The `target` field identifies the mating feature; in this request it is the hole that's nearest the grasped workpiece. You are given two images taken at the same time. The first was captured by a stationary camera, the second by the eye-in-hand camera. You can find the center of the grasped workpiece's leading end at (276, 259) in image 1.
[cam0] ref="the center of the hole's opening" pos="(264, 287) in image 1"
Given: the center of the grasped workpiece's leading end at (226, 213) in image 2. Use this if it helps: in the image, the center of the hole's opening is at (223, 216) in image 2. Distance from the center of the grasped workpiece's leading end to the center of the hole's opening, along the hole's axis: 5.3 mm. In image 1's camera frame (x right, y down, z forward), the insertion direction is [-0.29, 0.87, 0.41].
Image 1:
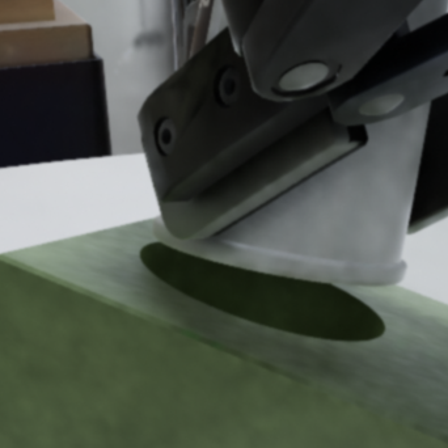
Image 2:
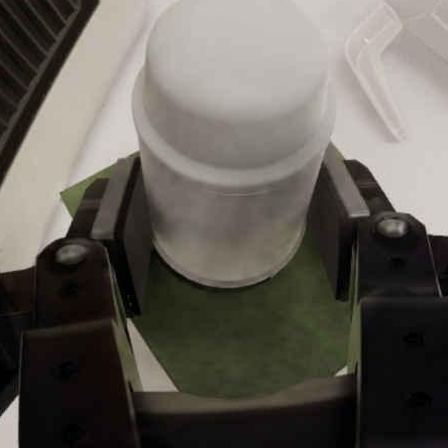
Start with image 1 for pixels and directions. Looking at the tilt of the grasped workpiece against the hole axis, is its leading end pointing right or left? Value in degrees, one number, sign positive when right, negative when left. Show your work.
Leading end at (276, 259)
10 mm back along its center line: (288, 201)
If it were straight, that would be at (294, 203)
The difference has a component of 6.4 px left
At about 5.93 px/mm, that's 6.4 / 5.93 = 1.1 mm
Its back end leans asin(1.1 / 10) = 6° that way, so its leading end points right
=> +6
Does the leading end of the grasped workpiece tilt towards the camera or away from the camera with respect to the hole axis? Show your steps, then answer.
If it were straight, the grasped workpiece would be seen about 78° from end-on
It's seen about 82° from end-on
Its back end leans 82 - 78 = 4° away from the camera, so its leading end points towards the camera
=> towards
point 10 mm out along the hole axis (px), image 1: (281, 232)
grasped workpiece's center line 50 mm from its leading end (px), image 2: (237, 108)
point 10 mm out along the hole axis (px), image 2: (225, 207)
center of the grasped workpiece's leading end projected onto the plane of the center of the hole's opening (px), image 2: (224, 218)
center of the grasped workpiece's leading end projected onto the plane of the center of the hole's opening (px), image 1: (267, 288)
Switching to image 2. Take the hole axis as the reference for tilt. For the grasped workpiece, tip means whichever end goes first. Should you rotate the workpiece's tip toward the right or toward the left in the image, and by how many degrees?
Toward the left, 3°
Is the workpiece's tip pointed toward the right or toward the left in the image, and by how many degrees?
Toward the right, 3°
